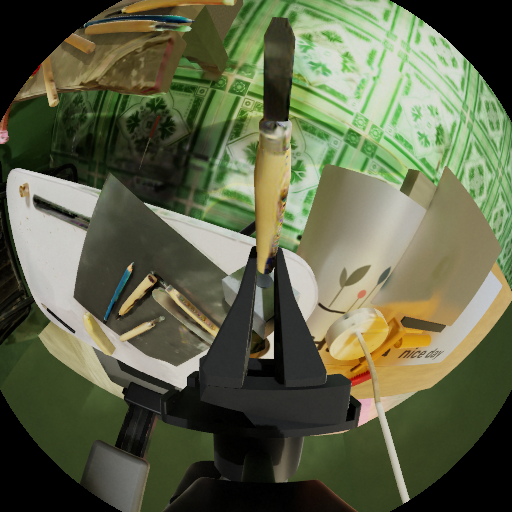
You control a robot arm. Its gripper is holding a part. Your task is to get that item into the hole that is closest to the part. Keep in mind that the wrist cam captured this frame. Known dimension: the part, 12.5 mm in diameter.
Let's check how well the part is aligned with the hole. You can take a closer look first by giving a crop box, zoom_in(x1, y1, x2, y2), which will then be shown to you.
zoom_in(200, 200, 320, 320)
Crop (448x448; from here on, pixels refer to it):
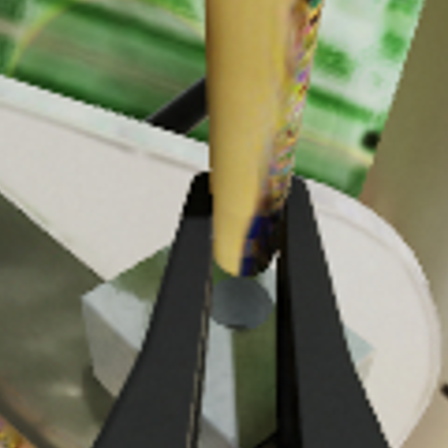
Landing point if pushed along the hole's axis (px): (240, 293)
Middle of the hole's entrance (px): (239, 303)
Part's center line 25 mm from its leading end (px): (248, 196)
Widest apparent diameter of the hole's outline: 69 px
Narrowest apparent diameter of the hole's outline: 52 px
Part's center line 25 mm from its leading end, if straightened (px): (252, 148)
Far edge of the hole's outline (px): (241, 277)

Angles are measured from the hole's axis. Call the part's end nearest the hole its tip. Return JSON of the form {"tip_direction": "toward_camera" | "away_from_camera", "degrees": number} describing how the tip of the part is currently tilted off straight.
{"tip_direction": "away_from_camera", "degrees": 24}

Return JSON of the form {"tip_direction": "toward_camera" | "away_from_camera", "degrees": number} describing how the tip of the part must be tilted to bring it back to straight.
{"tip_direction": "toward_camera", "degrees": 24}
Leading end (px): (244, 248)
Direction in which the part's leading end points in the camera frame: [0.02, 0.39, 0.92]

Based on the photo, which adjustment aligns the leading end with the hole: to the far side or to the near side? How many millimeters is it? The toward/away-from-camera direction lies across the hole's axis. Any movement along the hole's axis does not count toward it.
3 mm to the near side
